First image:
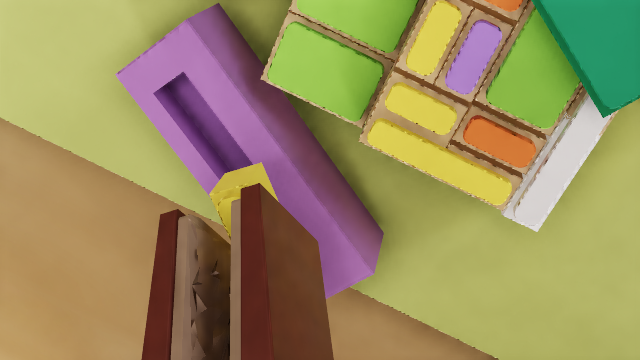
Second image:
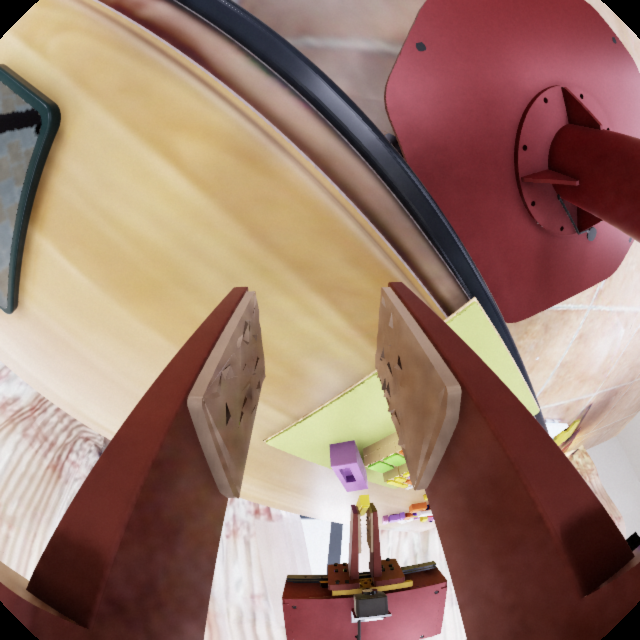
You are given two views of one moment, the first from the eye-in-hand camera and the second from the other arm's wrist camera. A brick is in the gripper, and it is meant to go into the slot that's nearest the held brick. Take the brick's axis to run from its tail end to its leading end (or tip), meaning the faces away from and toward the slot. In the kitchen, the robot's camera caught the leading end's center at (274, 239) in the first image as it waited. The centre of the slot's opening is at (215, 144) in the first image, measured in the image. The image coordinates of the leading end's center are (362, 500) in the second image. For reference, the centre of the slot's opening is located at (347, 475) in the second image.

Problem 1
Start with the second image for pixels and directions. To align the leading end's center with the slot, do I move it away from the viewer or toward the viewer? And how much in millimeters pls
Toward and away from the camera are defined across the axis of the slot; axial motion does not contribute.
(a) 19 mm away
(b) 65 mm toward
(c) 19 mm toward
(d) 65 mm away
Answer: c
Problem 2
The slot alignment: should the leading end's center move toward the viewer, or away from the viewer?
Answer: Toward
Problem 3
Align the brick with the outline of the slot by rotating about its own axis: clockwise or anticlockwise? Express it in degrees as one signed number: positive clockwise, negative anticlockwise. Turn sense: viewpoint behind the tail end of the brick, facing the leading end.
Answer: -14.9
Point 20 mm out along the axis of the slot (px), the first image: (181, 180)
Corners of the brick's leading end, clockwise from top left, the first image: (224, 173), (261, 162), (322, 302), (287, 310)
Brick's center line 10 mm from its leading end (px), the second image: (363, 510)
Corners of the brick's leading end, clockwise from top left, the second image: (359, 495), (368, 494), (364, 504), (355, 505)
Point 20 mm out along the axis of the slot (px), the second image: (349, 497)
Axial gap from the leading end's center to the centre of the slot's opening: 18 mm
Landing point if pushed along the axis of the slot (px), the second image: (359, 482)
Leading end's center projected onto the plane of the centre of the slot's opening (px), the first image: (295, 201)
